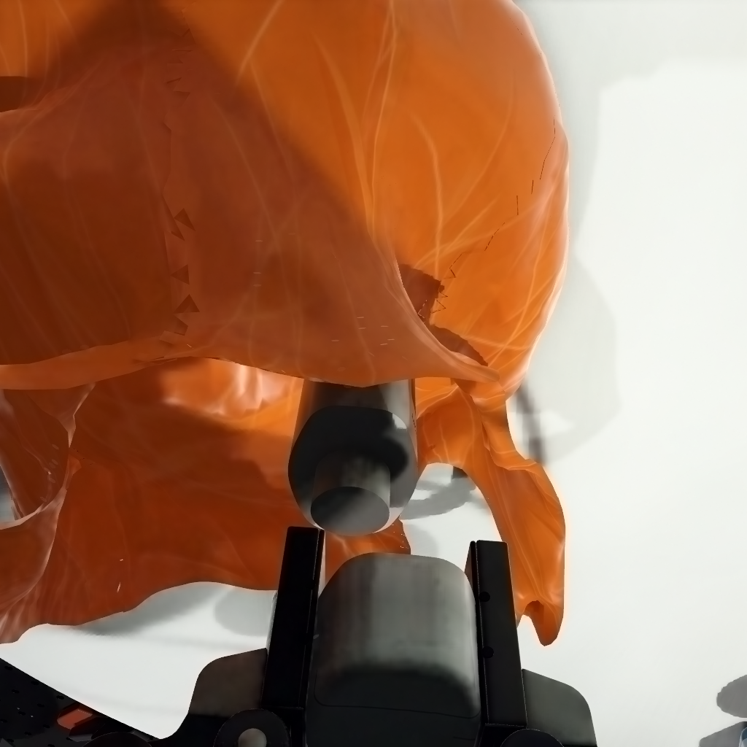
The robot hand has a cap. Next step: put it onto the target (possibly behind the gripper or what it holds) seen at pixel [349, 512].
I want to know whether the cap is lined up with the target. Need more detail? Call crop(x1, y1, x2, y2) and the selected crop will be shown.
crop(100, 307, 540, 747)
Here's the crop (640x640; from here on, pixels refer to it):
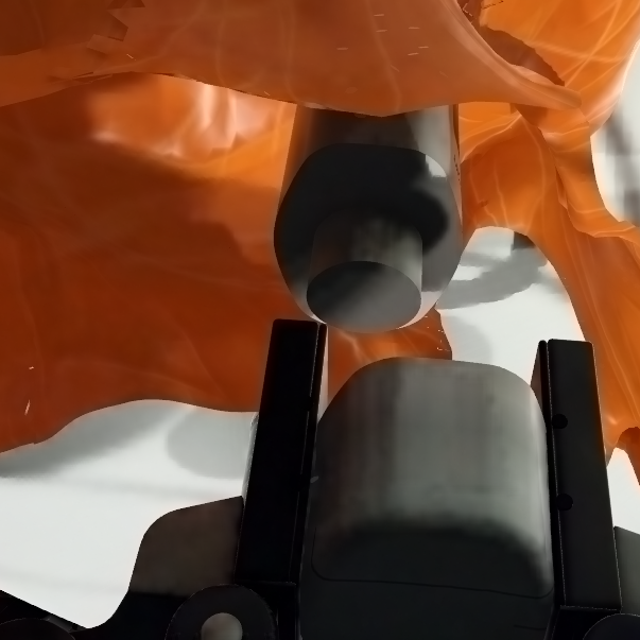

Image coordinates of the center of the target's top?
(363, 299)

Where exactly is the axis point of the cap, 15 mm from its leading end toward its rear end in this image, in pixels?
(425, 573)

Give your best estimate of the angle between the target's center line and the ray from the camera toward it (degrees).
50.9

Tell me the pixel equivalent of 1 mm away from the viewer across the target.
4.1

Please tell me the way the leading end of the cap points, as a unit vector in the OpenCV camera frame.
[0.05, -0.65, 0.76]

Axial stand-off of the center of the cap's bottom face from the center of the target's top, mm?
32.3 mm

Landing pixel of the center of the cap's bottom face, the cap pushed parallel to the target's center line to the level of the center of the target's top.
(431, 271)

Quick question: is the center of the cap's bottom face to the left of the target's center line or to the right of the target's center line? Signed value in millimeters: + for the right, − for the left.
10.3

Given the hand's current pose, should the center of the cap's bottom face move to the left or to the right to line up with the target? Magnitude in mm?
10.3 mm left

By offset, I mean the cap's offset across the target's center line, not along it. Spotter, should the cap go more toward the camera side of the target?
No

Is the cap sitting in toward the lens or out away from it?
in

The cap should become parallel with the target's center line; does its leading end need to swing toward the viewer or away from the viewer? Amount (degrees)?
0.4 deg away

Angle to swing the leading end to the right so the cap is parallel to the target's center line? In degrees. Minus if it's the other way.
-0.6

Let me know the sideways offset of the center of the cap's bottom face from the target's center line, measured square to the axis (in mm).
12.7
